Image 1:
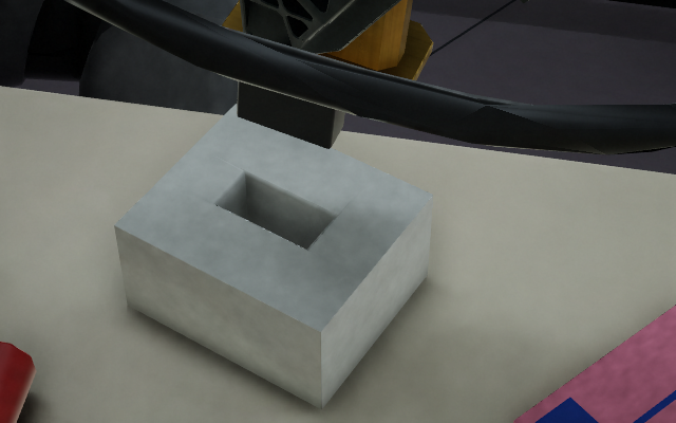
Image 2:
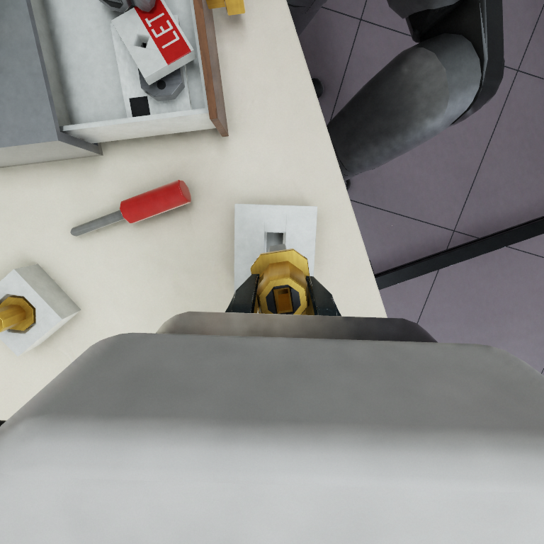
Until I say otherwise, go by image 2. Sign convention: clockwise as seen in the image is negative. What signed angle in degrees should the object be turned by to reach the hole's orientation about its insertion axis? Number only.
-11
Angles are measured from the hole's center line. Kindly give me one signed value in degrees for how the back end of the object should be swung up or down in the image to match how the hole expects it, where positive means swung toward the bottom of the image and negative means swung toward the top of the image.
-5°
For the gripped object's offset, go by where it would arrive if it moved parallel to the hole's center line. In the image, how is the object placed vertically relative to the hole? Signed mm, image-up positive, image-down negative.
-3.2 mm
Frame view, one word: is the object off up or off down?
down
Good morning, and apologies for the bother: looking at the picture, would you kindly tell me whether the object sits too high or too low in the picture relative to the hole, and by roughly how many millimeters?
Too low, by 3.2 mm
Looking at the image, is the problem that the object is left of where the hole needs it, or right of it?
It's right of it.
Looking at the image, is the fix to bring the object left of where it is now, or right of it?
The fix is to bring it left.
